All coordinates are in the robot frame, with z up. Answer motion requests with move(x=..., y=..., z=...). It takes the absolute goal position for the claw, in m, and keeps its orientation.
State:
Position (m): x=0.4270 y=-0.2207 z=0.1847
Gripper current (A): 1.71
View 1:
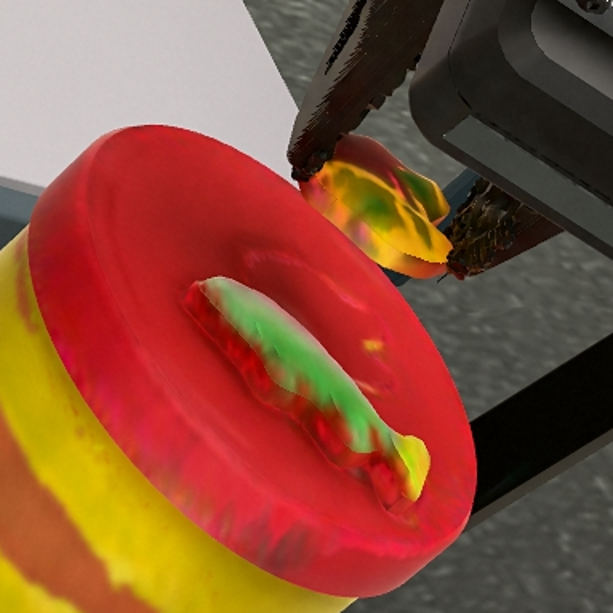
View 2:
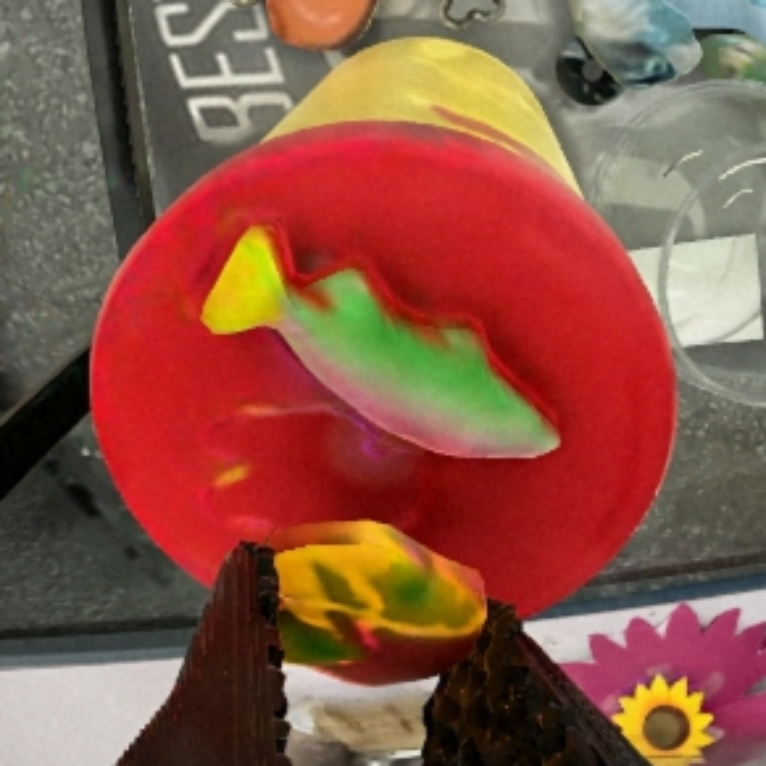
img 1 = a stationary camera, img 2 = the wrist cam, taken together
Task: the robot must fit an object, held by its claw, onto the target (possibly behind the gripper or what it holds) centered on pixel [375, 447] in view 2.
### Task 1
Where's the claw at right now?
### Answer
x=0.4270 y=-0.2207 z=0.1847

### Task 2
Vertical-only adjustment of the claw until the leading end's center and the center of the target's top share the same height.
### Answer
move(x=0.4270, y=-0.2207, z=0.1624)

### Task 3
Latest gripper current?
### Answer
1.71 A
